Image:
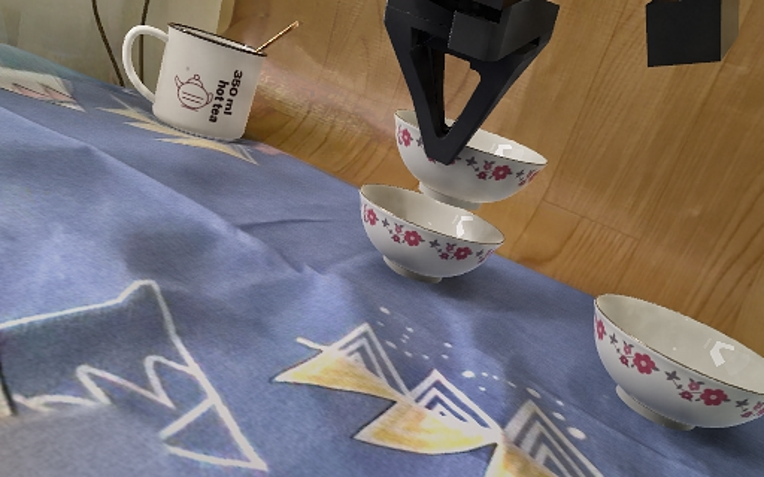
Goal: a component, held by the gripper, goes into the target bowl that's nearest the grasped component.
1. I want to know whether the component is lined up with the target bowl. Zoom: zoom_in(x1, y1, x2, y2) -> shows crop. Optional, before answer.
zoom_in(280, 10, 600, 330)
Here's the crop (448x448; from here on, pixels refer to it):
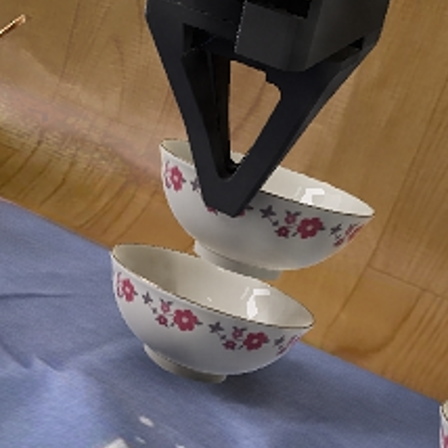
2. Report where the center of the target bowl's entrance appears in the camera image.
(213, 283)
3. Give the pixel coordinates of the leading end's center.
(237, 262)
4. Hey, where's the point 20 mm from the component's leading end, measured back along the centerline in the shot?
(252, 217)
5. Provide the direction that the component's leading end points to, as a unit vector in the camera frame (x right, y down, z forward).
[-0.29, 0.90, 0.32]
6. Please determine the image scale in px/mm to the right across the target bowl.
2.4
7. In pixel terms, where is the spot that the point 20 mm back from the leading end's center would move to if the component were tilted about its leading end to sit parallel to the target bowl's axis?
(253, 217)
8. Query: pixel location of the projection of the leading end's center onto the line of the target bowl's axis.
(223, 256)
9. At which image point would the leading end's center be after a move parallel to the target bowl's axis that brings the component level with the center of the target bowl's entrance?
(227, 288)
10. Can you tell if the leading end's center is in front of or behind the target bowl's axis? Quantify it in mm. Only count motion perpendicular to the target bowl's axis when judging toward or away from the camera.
Unclear from this view: probably between 13.0 mm in front and 5.0 mm behind. I'd look again from closer, or from another side.
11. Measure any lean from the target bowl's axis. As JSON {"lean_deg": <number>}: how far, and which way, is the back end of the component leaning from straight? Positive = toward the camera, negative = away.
{"lean_deg": 2.9}
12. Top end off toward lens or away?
toward
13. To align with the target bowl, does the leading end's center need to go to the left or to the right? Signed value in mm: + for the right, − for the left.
-6.3
